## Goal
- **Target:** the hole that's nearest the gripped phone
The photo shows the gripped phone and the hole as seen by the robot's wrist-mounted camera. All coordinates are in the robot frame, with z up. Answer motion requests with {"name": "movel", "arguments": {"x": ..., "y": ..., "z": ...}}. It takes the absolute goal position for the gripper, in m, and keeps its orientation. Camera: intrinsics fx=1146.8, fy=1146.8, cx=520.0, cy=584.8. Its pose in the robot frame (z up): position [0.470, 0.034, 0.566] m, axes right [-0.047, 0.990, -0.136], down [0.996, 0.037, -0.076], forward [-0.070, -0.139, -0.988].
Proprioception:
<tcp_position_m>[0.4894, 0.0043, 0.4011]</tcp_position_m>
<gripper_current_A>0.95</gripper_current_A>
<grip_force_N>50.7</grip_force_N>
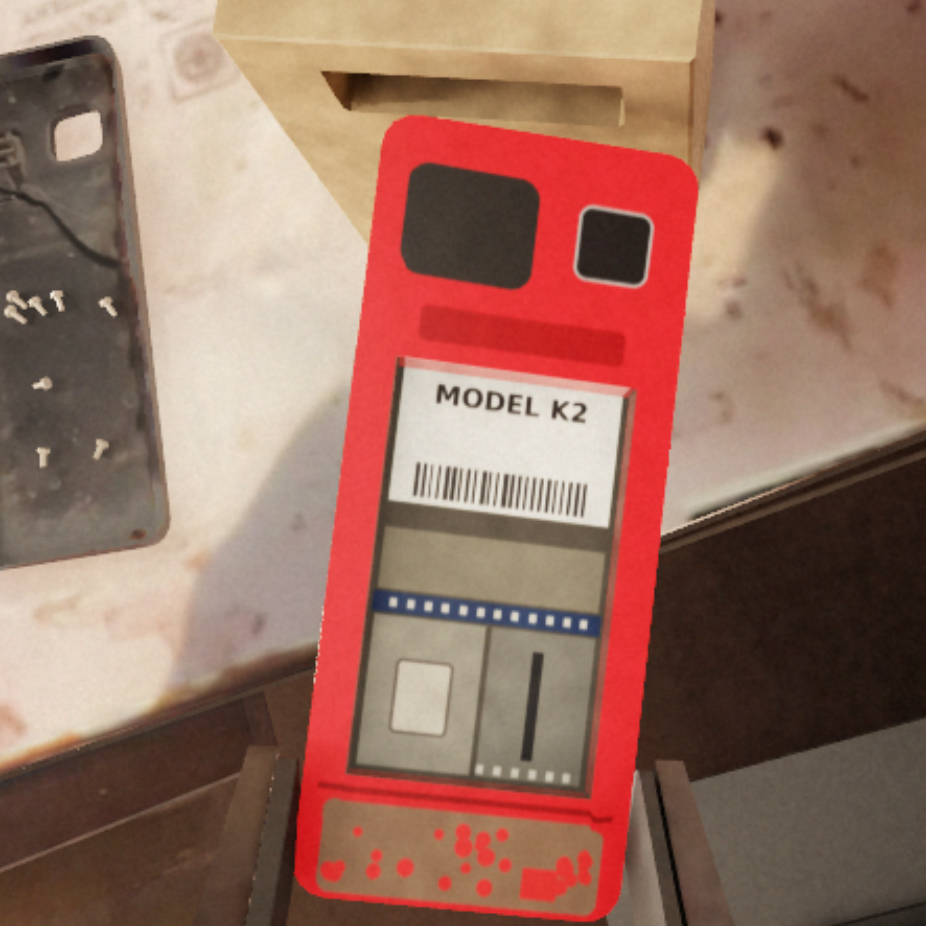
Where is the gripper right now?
[0.4894, 0.0043, 0.4011]
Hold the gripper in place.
{"name": "movel", "arguments": {"x": 0.4894, "y": 0.0043, "z": 0.4011}}
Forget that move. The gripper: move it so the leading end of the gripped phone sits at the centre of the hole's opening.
{"name": "movel", "arguments": {"x": 0.4775, "y": -0.0076, "z": 0.3945}}
